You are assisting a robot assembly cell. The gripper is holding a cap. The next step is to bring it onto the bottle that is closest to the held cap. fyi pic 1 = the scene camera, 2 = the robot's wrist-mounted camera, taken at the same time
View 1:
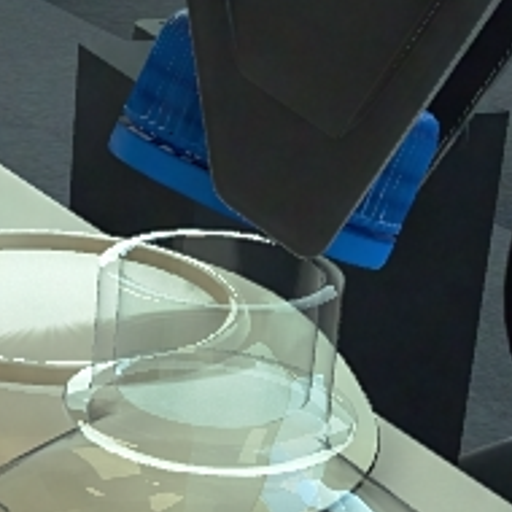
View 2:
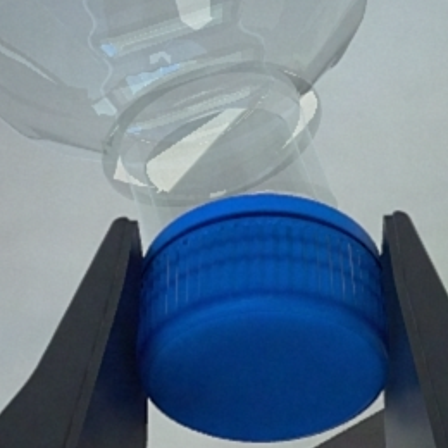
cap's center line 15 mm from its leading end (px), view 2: (264, 372)
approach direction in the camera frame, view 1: [-0.05, 0.92, 0.38]
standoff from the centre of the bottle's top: 7 mm
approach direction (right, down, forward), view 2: [-0.29, -0.87, 0.39]
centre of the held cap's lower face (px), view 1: (244, 205)

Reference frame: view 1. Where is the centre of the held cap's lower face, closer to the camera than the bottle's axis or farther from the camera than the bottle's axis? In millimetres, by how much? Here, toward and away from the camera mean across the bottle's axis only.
0 mm
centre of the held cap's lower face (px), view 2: (261, 279)
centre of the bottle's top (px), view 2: (246, 238)
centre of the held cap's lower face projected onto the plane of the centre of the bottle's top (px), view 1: (238, 269)

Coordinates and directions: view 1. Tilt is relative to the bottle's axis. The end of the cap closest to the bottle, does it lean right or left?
It leans left.
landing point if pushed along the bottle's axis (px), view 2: (245, 232)
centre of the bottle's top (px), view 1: (221, 267)

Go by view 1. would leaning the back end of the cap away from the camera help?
no
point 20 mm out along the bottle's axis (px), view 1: (238, 87)

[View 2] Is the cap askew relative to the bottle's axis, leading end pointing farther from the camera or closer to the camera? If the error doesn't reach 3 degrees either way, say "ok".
farther

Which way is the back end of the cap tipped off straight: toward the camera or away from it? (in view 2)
The back end is tipped toward the camera.
